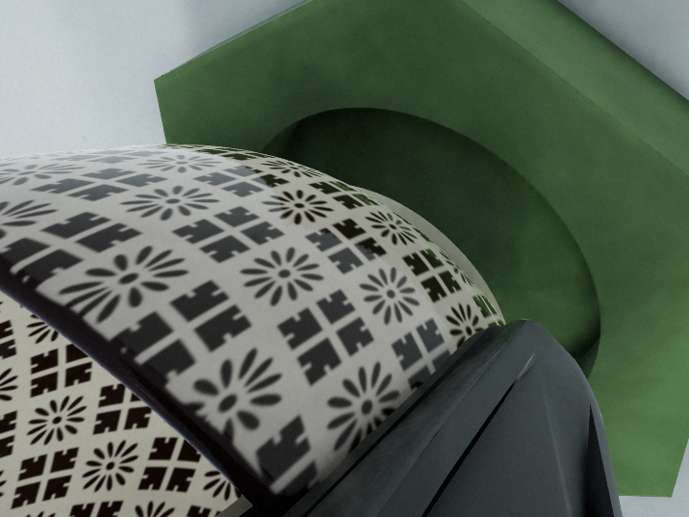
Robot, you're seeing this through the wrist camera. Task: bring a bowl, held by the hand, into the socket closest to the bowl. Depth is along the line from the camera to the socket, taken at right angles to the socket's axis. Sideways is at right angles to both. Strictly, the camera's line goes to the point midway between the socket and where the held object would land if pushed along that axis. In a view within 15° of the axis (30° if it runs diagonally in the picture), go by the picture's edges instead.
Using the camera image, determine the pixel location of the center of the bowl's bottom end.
(378, 309)

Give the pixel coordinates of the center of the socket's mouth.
(404, 284)

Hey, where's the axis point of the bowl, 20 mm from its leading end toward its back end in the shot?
(311, 386)

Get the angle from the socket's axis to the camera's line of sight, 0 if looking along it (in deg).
48

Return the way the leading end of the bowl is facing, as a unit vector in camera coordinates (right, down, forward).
[0.50, -0.45, 0.74]

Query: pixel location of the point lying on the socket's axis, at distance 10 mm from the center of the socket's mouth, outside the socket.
(380, 317)

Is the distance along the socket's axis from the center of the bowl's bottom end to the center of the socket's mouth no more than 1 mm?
No

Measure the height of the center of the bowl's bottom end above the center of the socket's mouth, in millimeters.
13

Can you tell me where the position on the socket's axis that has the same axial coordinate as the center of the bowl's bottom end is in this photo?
(373, 328)

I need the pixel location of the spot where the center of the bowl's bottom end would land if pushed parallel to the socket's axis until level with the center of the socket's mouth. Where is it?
(409, 266)

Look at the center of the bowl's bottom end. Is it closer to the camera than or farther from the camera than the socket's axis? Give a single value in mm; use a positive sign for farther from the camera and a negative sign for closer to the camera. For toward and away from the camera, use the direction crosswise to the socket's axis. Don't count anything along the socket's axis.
-5

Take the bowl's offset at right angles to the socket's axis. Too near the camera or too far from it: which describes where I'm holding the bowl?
Too near the camera.

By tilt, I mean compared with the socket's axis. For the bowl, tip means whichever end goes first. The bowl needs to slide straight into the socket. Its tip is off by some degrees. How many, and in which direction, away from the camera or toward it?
3 degrees, toward the camera.

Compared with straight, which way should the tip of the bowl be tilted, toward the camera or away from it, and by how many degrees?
Away from the camera, 3°

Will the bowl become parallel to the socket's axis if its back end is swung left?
No

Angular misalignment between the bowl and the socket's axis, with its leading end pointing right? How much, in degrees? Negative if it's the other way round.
4
